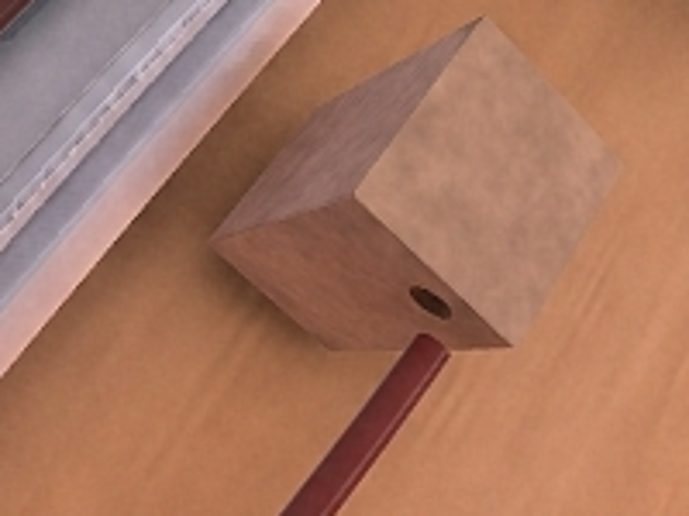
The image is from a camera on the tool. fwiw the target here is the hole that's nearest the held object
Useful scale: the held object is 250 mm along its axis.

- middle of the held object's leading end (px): (433, 345)
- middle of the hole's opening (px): (430, 302)
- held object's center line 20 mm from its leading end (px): (357, 448)
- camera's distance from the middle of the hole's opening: 14.9 cm
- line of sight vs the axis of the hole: 68.6 degrees
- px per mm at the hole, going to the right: 6.5
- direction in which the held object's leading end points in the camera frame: [0.61, -0.72, 0.34]
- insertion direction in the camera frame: [0.58, -0.73, 0.36]
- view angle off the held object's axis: 71.3 degrees
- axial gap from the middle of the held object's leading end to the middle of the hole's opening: 4.8 mm
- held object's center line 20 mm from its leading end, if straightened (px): (361, 451)
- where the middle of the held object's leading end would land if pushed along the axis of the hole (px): (449, 320)
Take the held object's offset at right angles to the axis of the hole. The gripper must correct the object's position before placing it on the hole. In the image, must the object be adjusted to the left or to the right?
To the left
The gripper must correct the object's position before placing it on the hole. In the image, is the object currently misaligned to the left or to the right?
To the right
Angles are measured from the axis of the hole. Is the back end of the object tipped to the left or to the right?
left
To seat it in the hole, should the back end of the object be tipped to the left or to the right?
right
